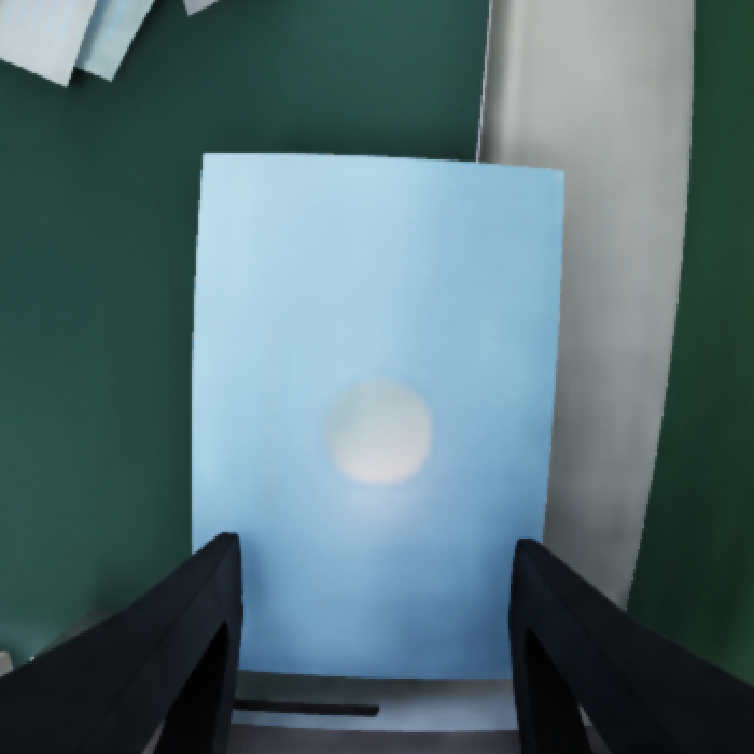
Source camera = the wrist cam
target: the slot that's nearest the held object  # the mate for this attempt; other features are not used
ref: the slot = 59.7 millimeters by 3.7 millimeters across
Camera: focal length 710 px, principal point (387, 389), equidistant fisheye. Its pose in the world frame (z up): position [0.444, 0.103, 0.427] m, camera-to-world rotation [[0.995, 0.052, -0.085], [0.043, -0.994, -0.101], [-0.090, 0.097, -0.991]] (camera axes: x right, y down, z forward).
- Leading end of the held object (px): (361, 676)
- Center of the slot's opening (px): (208, 702)
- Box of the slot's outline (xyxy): [58, 680, 379, 716]
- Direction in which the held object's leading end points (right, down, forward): [-0.05, 0.99, 0.10]
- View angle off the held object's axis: 61.2°
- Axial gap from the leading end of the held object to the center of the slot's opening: 4 mm
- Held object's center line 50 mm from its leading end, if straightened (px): (347, 386)
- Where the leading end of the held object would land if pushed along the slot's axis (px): (363, 695)
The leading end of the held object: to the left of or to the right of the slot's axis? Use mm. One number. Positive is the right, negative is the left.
27
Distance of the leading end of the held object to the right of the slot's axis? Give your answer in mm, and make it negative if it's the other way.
27
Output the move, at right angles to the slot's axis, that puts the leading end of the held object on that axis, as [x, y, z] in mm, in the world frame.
[-26.5, -2.2, 5.3]
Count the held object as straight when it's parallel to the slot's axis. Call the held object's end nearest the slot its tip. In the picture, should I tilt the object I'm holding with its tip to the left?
No
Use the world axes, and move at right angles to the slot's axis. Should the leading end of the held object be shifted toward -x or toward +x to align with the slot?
-x
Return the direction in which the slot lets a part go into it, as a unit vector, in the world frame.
[0.08, -1.00, 0.00]
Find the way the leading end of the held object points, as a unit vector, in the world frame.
[0.00, -1.00, 0.00]
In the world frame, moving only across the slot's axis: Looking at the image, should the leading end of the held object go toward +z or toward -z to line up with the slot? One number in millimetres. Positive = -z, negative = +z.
-5
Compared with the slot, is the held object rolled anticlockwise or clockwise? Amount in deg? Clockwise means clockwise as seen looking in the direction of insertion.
Anticlockwise, 6.7°
